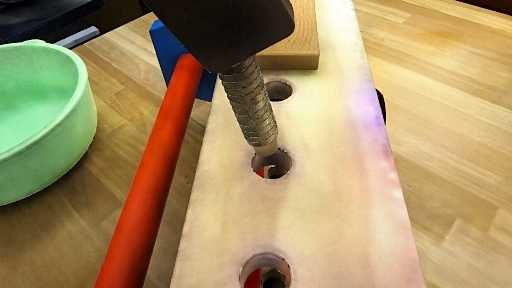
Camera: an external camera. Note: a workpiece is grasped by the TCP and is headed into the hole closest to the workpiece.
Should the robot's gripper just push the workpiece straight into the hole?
No. Tilt the workpiece's top 11.6° right, pivoting on its lower end. Move the workpiece 1 mm right. Then push it straight in.

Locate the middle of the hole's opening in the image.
[271, 162]

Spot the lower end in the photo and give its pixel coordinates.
[266, 148]

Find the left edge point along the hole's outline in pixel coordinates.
[251, 162]

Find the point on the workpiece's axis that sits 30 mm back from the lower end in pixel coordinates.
[242, 80]

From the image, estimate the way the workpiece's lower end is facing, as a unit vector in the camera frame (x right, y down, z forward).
[0.25, 0.64, 0.73]

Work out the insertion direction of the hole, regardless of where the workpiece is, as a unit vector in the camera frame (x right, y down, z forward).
[0.05, 0.67, 0.74]

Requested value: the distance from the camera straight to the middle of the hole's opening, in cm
12.3 cm

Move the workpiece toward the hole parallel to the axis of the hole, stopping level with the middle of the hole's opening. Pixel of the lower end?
[267, 161]

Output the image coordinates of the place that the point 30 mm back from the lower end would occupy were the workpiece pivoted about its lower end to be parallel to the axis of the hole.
[263, 76]
